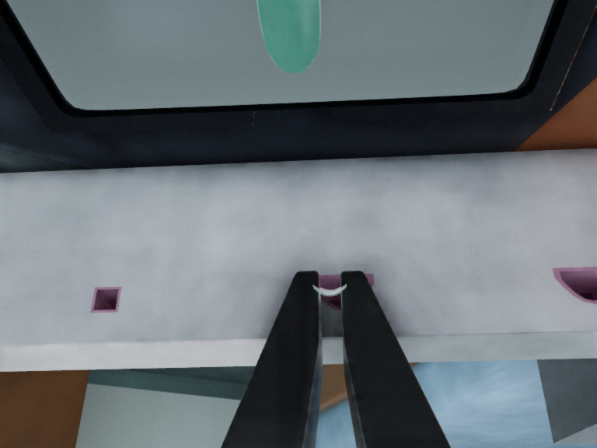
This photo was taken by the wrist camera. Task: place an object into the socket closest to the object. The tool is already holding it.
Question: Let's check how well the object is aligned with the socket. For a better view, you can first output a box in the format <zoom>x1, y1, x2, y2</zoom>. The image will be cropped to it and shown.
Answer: <zoom>250, 150, 450, 350</zoom>
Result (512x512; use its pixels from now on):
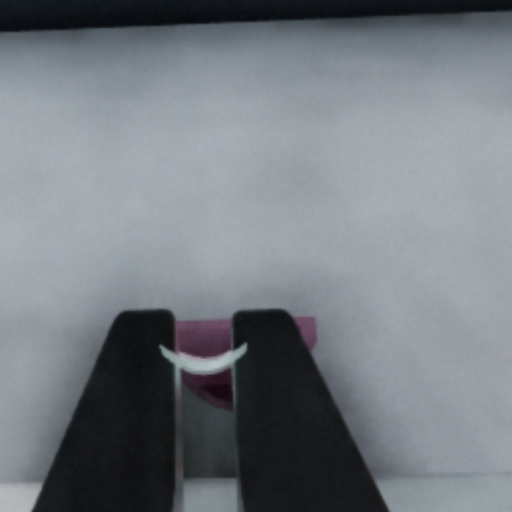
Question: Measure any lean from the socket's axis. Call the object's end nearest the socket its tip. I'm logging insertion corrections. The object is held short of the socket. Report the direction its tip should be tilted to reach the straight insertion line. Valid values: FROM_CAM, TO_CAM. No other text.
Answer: TO_CAM
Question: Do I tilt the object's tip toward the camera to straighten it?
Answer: Yes.
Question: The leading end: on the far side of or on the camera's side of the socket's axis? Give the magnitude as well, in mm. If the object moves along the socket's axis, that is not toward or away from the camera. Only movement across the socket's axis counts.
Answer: 0.1 mm to the far side
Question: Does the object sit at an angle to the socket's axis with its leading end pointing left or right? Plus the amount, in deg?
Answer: 0°
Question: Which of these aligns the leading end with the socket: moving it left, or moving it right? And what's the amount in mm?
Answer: 2.3 mm right
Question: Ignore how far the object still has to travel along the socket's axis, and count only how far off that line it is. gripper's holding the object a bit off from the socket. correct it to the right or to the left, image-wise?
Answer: to the right
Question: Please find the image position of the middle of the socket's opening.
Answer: [236, 365]
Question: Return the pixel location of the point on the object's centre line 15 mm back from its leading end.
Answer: [204, 361]
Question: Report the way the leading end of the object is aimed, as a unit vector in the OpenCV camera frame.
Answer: [0.06, 0.10, 0.99]
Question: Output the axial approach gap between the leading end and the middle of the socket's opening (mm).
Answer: 1.1
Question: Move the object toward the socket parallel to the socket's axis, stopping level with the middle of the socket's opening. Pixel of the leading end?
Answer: [206, 364]
